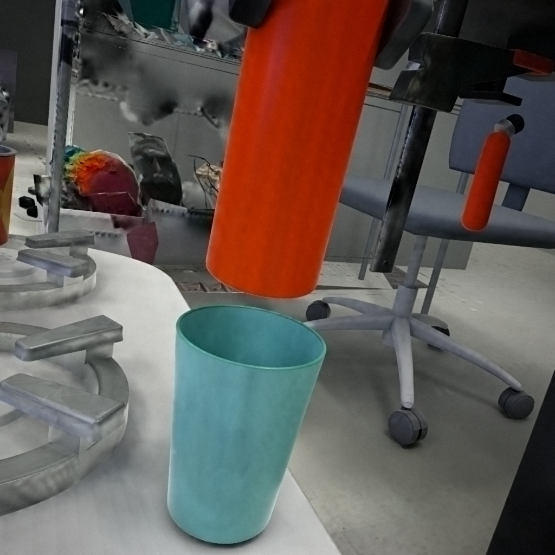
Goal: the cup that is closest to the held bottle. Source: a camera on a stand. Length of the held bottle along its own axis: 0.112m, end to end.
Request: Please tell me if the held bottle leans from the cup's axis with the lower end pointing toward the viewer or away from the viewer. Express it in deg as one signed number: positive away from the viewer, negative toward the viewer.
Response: 6

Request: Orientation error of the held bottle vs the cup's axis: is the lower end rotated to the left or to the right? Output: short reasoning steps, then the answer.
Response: Lower end at (261, 274)
50 mm back along its center line: (297, 109)
If it were straight, that would be at (292, 108)
The difference has a component of 4.9 px to the right
At about 3.58 px/mm, that's 4.9 / 3.58 = 1.4 mm
Its tail end leans asin(1.4 / 50) = 2° that way, so its lower end points to the left
Final answer: Left
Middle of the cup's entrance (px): (252, 332)
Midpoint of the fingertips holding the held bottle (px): (330, 22)
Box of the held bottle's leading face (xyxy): [205, 251, 316, 300]
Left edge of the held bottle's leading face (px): (205, 262)
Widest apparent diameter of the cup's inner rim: 145 px
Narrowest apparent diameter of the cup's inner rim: 56 px
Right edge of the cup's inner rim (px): (323, 346)
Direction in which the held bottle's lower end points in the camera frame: [-0.21, 0.90, 0.38]
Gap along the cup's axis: 19.9 mm
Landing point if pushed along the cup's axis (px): (250, 333)
